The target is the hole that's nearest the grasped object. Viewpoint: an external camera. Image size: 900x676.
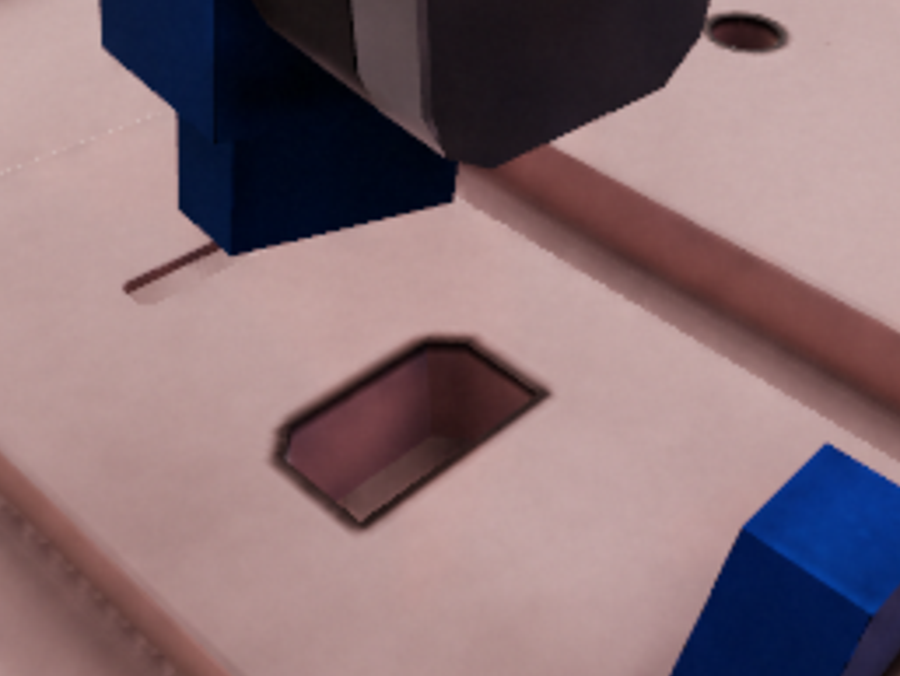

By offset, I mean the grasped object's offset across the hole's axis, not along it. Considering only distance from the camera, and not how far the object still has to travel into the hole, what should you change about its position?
Move it farther from the camera
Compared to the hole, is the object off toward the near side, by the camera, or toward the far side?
Toward the near side, 4 mm.
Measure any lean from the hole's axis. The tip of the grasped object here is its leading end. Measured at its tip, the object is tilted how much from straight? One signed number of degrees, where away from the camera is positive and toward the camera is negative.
-5°
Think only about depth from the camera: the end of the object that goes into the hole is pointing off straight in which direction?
Toward the camera
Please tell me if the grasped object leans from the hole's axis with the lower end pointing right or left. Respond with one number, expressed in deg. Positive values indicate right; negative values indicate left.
-9
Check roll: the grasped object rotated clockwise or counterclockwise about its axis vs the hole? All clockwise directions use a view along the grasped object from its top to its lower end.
Clockwise
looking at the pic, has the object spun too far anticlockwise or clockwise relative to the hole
clockwise
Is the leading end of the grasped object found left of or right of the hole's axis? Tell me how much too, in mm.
Left, 5 mm
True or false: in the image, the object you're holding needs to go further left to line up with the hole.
False
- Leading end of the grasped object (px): [314, 198]
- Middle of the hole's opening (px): [406, 416]
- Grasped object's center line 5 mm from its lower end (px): [320, 124]
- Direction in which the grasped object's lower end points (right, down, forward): [-0.22, 0.76, 0.61]
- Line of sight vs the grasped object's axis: 61°
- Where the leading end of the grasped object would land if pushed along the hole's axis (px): [344, 458]
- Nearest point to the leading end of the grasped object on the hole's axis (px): [392, 160]
